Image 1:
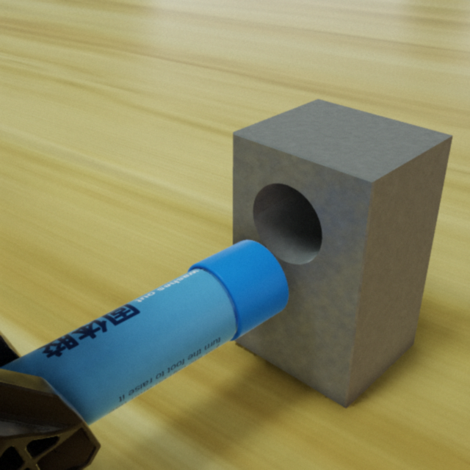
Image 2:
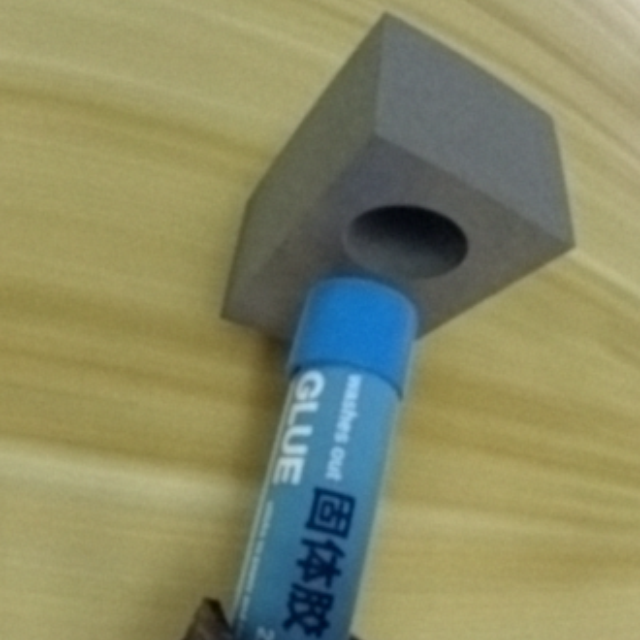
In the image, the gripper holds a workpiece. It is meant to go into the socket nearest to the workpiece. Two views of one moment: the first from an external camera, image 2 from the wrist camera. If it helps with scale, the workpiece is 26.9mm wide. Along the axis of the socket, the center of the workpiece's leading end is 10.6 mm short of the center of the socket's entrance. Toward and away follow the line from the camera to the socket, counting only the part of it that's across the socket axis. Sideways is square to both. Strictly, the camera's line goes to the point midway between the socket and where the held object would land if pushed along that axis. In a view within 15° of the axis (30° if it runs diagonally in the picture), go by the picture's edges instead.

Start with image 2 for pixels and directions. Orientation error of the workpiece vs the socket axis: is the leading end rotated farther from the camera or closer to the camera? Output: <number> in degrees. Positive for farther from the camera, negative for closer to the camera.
1

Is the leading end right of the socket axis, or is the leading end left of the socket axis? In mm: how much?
8.9 mm left

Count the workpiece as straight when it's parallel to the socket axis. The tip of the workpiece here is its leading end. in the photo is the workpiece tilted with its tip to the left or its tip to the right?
right

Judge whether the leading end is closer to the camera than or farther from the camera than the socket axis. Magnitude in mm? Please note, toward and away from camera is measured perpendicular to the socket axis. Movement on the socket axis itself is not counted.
12.6 mm farther

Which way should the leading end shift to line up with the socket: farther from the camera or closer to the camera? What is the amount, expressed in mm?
12.6 mm closer
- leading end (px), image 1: (260, 276)
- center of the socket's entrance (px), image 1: (286, 224)
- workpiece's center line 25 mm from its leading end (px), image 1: (200, 309)
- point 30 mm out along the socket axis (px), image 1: (221, 261)
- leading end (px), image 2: (362, 310)
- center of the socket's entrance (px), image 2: (405, 245)
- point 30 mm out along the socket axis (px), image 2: (399, 363)
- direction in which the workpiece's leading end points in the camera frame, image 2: [0.22, -0.93, 0.29]
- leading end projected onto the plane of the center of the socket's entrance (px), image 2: (366, 273)
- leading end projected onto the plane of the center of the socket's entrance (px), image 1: (281, 263)

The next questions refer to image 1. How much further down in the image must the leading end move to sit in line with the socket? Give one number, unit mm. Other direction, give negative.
-10.1

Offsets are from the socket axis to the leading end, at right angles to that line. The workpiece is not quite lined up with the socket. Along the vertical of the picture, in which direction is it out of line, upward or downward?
Downward
